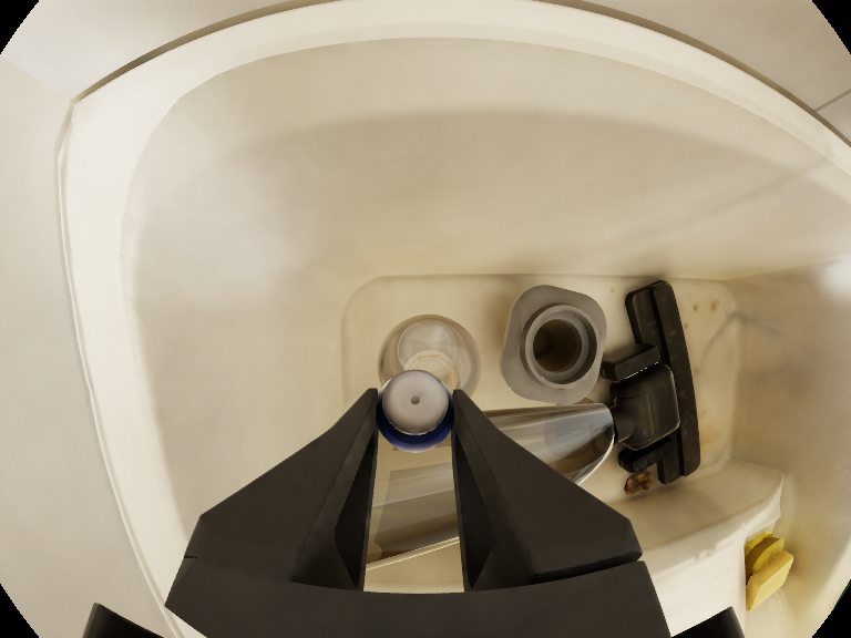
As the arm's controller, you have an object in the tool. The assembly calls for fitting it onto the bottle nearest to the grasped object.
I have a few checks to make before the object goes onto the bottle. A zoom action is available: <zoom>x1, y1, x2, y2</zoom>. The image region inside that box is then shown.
<zoom>300, 310, 500, 510</zoom>
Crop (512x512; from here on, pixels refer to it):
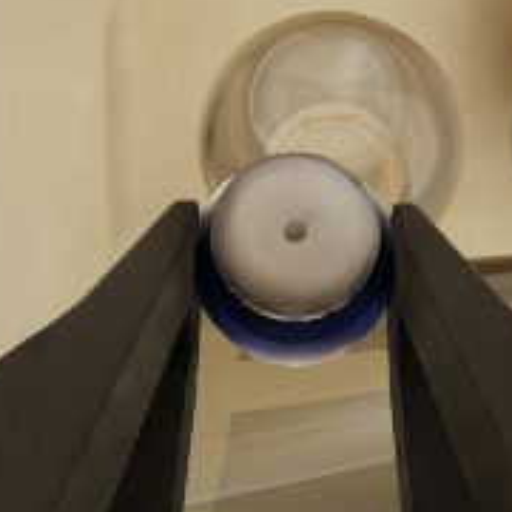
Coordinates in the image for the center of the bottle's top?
(334, 185)
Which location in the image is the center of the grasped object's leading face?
(294, 272)
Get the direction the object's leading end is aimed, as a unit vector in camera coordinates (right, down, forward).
[-0.03, 0.42, 0.91]
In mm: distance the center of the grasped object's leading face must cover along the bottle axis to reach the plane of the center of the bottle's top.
Unclear from nearly end-on: about 8 to 23 mm. A look from the side would help.
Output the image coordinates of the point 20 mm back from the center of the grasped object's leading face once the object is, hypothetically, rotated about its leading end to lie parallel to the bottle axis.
(289, 315)
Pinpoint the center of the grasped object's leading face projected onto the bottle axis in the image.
(335, 204)
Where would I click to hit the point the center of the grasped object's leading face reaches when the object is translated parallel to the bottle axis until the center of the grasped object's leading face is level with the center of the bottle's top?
(297, 246)
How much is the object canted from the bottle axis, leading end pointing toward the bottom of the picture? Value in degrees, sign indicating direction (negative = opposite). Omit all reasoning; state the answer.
23
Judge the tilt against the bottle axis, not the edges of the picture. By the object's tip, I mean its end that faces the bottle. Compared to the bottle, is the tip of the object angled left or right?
Left.
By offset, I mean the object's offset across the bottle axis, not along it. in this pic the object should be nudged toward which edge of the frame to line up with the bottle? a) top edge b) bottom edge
a
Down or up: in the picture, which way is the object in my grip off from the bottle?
down
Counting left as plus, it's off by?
5.7 mm
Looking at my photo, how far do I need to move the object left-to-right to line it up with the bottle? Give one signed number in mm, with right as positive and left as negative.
+5.7 mm
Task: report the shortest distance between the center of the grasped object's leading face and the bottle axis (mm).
11.3
